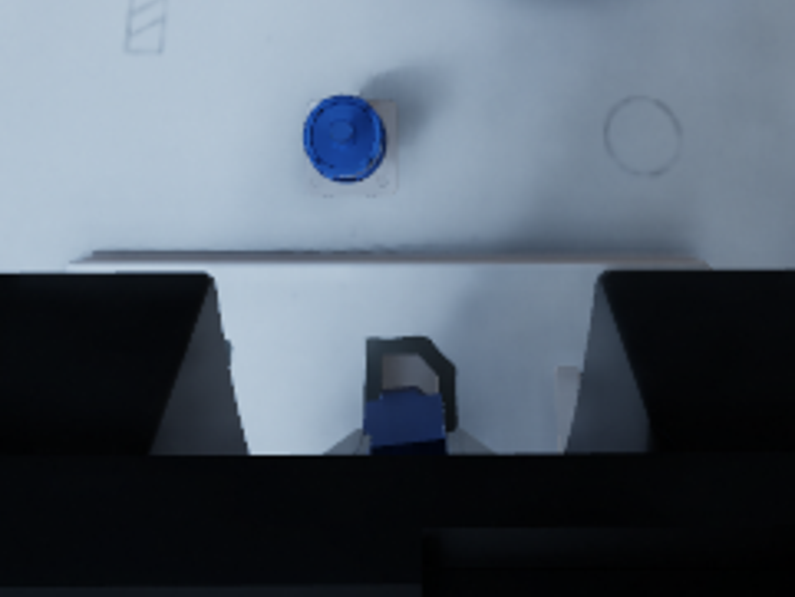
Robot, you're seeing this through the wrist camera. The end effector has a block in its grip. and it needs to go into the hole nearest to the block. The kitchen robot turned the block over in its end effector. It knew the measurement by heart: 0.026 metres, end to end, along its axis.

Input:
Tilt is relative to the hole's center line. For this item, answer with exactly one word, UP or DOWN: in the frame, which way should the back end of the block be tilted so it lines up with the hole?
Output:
UP

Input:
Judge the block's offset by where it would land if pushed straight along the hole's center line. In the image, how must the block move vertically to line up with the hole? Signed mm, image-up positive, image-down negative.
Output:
+2.8 mm
